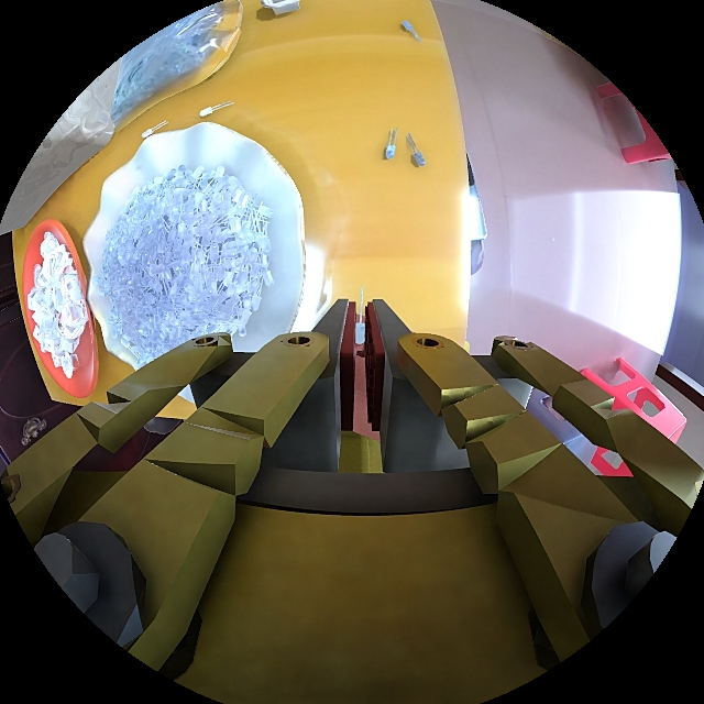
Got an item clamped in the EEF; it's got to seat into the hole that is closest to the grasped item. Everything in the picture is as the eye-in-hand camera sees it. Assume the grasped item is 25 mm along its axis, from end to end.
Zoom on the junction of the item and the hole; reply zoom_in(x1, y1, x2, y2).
zoom_in(290, 260, 420, 390)
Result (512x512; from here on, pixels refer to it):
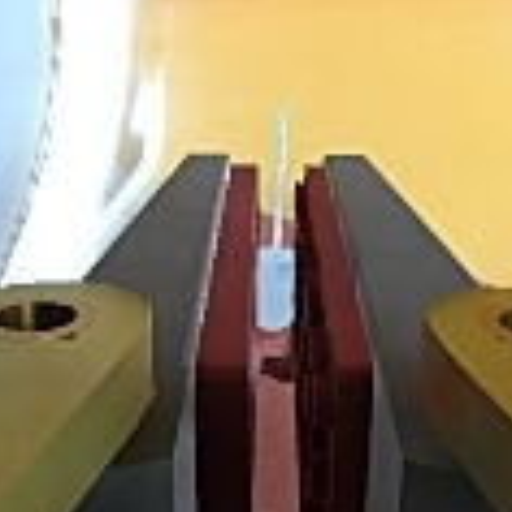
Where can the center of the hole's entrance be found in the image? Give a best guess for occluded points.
(286, 358)
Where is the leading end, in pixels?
(272, 328)
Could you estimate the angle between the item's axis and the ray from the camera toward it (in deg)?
68.8°
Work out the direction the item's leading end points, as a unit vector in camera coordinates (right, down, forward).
[-0.03, 0.92, 0.39]
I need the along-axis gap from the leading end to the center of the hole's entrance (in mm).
11.2 mm
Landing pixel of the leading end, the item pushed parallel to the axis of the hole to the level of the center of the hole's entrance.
(267, 396)
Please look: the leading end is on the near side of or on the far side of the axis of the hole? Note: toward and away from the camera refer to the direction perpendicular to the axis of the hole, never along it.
near side
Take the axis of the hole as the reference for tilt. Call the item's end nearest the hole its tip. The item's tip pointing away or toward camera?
toward
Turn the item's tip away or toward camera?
away
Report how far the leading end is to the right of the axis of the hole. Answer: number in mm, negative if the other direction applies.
-1.9
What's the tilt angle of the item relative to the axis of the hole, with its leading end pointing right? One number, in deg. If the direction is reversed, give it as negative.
2.0
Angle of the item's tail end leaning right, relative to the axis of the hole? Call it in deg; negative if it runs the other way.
-2.0
